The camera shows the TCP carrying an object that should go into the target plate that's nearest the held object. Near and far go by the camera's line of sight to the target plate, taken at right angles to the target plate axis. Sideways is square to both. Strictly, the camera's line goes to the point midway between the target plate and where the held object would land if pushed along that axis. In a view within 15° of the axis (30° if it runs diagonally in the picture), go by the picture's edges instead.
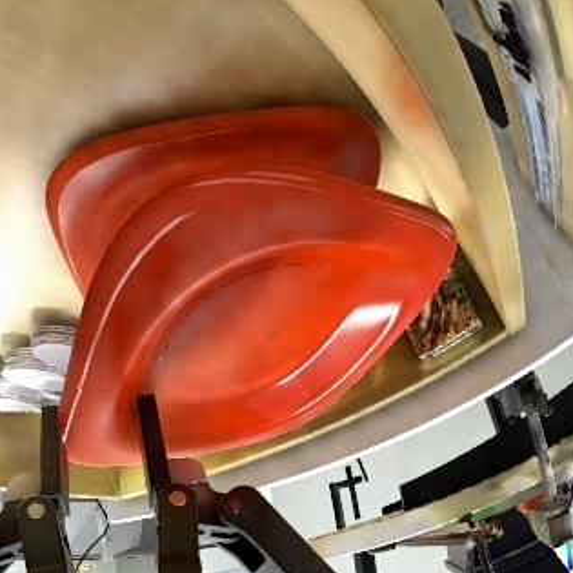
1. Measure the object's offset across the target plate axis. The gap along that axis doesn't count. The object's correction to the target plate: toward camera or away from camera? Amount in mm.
Away from camera, 18 mm.

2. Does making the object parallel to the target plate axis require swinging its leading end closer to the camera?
yes

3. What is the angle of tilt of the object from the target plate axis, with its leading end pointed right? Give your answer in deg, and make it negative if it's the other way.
-11

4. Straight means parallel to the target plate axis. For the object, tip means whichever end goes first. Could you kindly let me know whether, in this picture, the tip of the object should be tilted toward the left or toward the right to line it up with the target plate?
The tip should be tilted toward the right.

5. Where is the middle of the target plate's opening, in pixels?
[226, 259]

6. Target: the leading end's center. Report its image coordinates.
[255, 339]

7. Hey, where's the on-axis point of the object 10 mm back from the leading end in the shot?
[266, 359]

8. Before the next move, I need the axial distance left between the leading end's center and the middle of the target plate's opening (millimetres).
56

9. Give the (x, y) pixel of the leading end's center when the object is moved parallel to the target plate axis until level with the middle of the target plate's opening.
[224, 235]

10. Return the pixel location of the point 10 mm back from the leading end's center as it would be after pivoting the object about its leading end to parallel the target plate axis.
[261, 362]

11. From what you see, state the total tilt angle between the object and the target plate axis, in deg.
12

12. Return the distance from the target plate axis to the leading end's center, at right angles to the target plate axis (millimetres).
18
